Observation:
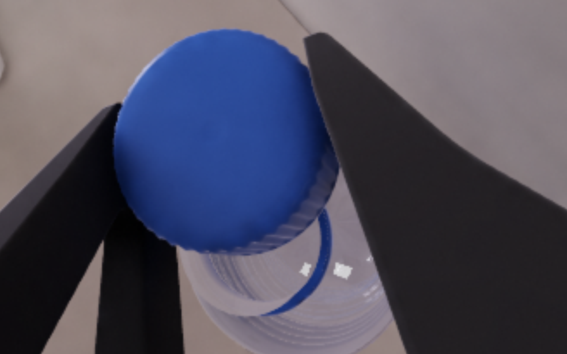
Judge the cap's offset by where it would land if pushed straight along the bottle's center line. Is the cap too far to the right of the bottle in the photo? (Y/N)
Y
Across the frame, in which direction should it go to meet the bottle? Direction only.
left
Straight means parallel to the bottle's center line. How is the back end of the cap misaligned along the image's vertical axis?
Tilted up
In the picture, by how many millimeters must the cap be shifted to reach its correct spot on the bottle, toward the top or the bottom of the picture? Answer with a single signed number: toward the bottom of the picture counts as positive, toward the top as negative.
+13.2 mm
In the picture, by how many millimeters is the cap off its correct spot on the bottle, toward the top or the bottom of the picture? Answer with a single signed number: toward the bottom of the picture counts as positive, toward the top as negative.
-13.2 mm
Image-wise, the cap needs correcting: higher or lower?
Lower
